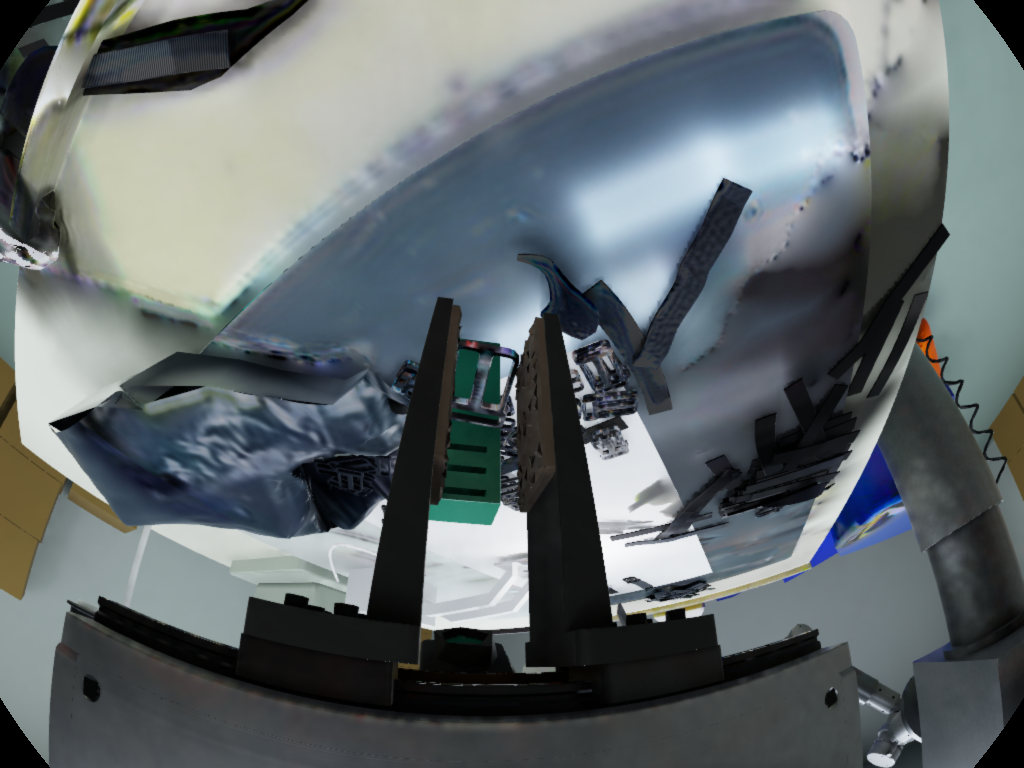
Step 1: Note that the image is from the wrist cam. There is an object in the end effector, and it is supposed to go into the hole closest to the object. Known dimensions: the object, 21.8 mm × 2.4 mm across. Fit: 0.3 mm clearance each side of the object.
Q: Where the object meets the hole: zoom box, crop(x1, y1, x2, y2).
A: crop(340, 310, 530, 500)
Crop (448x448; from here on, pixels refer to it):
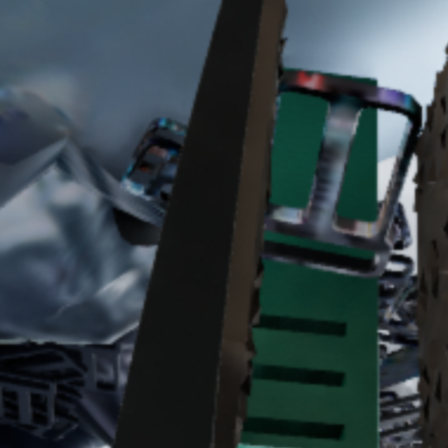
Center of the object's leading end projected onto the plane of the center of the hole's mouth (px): (287, 373)
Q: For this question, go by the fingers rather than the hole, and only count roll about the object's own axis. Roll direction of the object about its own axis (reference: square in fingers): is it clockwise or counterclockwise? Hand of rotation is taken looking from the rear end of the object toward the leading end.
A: Clockwise
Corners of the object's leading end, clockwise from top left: (240, 242), (381, 268), (380, 281), (237, 255)
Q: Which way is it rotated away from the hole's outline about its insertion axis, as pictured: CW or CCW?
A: CW
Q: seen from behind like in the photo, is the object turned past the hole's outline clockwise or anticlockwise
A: clockwise
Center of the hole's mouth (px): (282, 373)
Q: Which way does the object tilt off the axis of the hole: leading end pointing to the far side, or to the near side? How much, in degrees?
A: 1° to the near side
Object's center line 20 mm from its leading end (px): (329, 172)
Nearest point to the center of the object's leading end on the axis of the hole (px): (303, 262)
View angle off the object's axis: 37°
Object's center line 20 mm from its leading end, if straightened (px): (328, 173)
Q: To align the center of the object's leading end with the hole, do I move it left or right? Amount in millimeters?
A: 0.8 mm left
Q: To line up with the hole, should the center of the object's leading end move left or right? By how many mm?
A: 0.8 mm left
